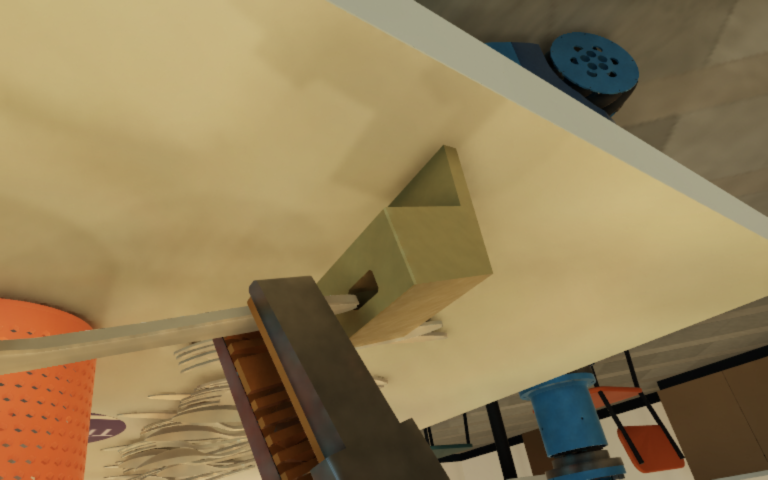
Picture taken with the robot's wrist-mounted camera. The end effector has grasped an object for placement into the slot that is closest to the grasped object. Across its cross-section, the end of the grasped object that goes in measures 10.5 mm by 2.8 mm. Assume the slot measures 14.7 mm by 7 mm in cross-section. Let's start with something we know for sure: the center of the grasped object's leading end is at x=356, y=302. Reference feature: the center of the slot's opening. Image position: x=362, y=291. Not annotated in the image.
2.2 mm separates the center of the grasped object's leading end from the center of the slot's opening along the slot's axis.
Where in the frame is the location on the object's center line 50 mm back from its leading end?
x=185, y=329
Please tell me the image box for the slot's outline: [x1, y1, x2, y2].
[347, 268, 379, 312]
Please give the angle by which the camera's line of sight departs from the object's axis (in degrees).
45°
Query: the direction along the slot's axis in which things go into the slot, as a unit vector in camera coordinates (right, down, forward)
[0.80, -0.05, 0.60]
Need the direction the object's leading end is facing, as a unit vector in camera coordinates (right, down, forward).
[0.66, -0.02, 0.75]
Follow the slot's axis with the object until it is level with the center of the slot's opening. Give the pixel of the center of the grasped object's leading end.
x=362, y=301
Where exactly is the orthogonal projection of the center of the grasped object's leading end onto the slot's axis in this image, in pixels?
x=356, y=291
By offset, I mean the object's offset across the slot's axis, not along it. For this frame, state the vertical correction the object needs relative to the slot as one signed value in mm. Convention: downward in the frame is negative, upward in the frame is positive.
+2.8 mm
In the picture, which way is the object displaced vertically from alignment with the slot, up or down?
Down
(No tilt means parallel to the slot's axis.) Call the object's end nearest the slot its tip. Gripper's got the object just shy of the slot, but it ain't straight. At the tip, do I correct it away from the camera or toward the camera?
Toward
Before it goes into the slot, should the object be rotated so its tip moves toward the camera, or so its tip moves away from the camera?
It should be rotated so its tip moves toward the camera.
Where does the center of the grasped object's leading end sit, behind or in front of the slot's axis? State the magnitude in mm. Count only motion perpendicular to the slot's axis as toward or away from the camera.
behind, 0.7 mm
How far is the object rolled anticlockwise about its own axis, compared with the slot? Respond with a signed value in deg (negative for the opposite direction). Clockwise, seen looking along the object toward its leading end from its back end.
2
